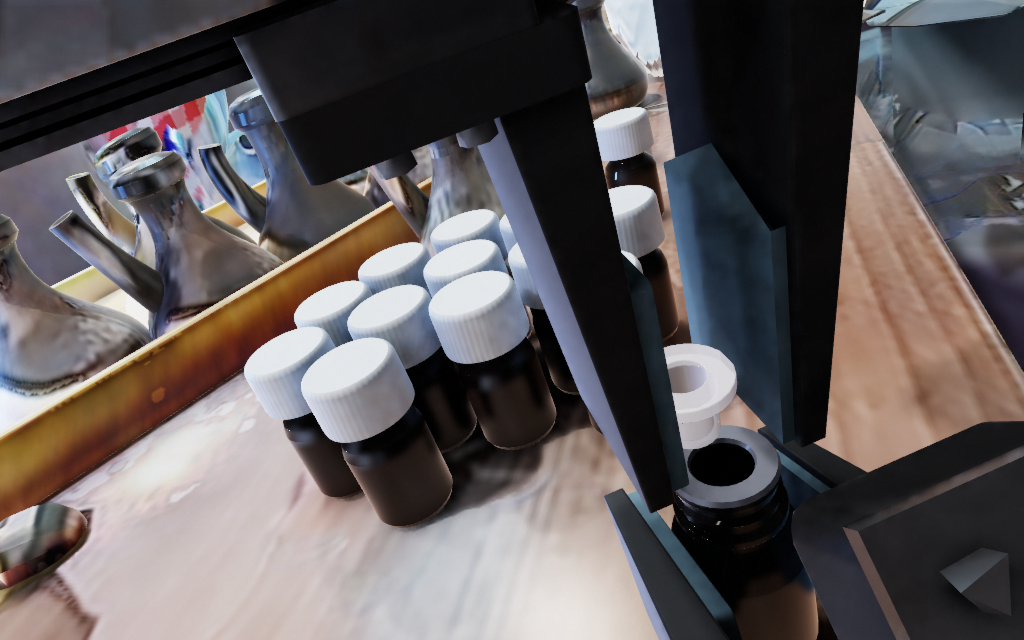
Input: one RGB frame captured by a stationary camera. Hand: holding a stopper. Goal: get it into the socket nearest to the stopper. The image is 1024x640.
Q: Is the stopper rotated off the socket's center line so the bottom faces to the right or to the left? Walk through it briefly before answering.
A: Bottom at [691, 428]
10 mm back along its center line: [683, 386]
If it were straight, that would be at [681, 383]
The difference has a component of 1.9 px to the right
At about 6.12 px/mm, that's 1.9 / 6.12 = 0.3 mm
Its back end leans asin(0.3 / 10) = 2° that way, so its bottom points to the left
Final answer: Left
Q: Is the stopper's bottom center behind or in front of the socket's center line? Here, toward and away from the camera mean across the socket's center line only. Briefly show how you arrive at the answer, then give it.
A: Bottom at [691, 428], socket at [721, 461]
Gap along the axis ≈ 5.3 mm
Pushed straight in, it lands at [696, 450]
Its miss has a component of 14.8 px away from the viewer
Scale that way ≈ 4.06 px/mm
Offset = 14.8 / 4.06 = 3.6 mm
Final answer: Behind
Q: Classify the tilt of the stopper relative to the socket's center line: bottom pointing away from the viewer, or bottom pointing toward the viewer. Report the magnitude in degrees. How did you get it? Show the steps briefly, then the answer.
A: Bottom at [691, 428]
10 mm back along its center line: [683, 386]
If it were straight, that would be at [681, 383]
The difference has a component of 3.2 px toward the viewer
At about 3.69 px/mm, that's 3.2 / 3.69 = 0.9 mm
Its back end leans asin(0.9 / 10) = 5° that way, so its bottom points away from the viewer
Final answer: 5° away
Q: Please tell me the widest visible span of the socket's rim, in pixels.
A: 66
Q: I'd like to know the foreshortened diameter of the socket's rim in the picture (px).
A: 45
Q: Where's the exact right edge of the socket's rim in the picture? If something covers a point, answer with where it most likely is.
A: [754, 456]
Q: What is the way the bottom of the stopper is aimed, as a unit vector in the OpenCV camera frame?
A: [0.28, 0.79, 0.55]
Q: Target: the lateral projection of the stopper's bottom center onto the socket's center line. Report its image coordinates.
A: [716, 438]
